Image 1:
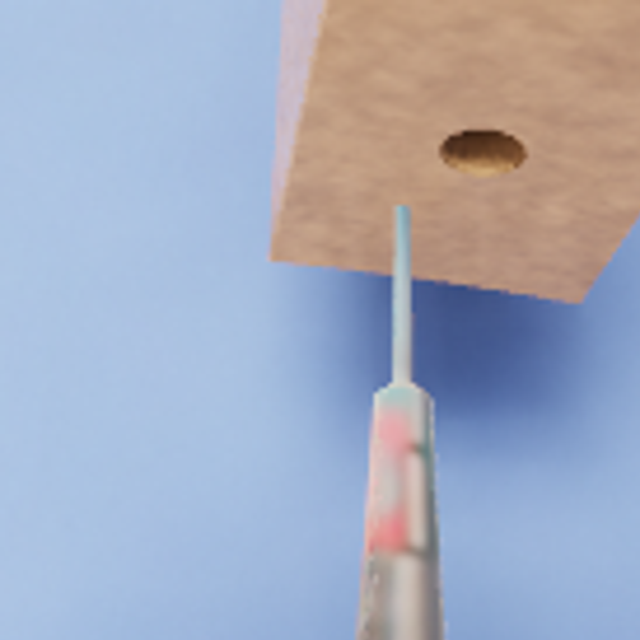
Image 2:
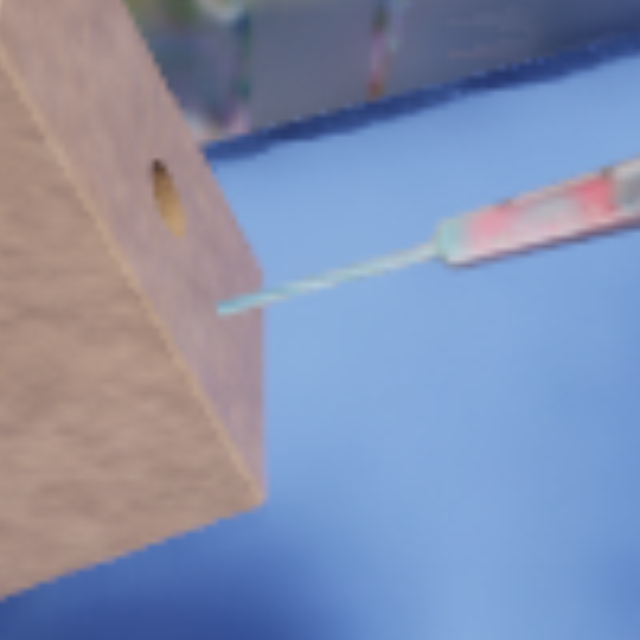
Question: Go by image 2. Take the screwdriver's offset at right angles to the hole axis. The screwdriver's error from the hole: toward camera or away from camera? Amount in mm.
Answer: Away from camera, 0.9 mm.

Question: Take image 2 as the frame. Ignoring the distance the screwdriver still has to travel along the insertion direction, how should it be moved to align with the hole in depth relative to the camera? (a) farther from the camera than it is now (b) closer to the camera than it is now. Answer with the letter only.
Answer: b

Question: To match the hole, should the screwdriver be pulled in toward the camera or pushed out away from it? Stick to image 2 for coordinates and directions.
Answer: Pulled in

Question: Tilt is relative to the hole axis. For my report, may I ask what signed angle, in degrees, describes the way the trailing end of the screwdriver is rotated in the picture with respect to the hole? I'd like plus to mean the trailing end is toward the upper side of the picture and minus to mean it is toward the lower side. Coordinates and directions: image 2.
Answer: -3°

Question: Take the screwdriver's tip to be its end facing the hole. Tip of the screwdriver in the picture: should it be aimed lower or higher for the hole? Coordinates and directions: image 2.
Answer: lower

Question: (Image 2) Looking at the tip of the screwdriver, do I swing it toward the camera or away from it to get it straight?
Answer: Away

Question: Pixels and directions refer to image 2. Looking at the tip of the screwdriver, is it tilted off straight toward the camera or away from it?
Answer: Toward

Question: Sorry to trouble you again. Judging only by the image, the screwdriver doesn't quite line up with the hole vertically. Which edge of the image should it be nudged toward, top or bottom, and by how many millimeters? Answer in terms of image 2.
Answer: Top, 10.1 mm
